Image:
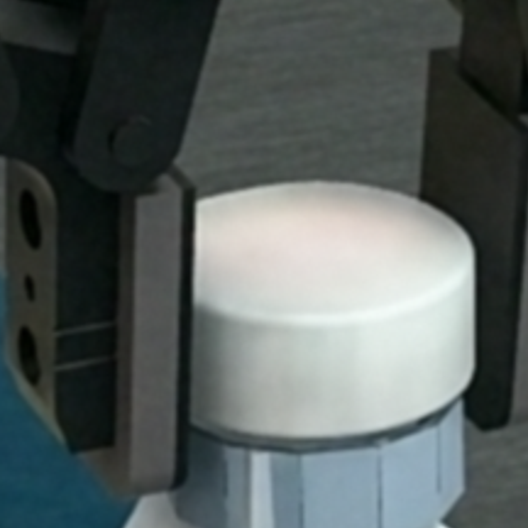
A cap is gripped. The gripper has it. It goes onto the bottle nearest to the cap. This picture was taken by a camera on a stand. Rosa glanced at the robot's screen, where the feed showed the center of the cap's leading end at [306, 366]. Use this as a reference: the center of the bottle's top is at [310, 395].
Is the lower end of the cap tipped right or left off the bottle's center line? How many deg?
left, 1°

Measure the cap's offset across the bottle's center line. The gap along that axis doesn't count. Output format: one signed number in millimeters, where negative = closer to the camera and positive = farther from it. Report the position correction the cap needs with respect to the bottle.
-2.2

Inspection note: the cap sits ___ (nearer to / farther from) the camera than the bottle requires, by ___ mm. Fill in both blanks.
Farther from, 2.2 mm

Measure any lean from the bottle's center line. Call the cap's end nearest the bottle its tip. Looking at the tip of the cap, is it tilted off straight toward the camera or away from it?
Away

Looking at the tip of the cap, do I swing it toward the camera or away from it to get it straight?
Toward
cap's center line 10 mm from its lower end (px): [306, 281]
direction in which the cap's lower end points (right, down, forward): [0.01, 0.90, 0.43]
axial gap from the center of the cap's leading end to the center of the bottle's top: 2.5 mm
